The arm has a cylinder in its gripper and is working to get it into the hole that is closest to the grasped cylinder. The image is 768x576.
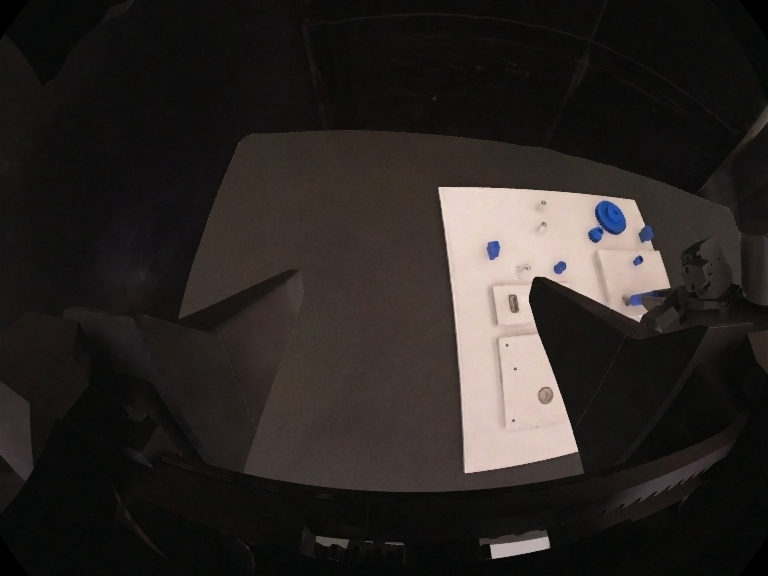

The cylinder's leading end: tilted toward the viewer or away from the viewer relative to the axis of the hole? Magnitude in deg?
Can't tell exactly from this view: probably between 21° toward and 11° away. A closer look or another angle would help.
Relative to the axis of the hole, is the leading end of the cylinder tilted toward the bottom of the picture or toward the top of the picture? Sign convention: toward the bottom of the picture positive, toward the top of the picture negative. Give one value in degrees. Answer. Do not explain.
-12
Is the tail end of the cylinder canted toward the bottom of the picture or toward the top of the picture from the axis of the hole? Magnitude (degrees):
Down, 12°
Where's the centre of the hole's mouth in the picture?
(626, 300)
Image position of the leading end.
(633, 300)
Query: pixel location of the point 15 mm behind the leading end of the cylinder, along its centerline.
(639, 299)
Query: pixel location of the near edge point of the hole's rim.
(622, 302)
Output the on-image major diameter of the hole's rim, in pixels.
12 px
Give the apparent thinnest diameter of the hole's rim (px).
8 px
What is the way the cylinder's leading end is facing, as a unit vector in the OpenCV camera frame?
[0.05, 0.13, 0.99]
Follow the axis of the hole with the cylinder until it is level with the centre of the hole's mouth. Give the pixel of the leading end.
(628, 303)
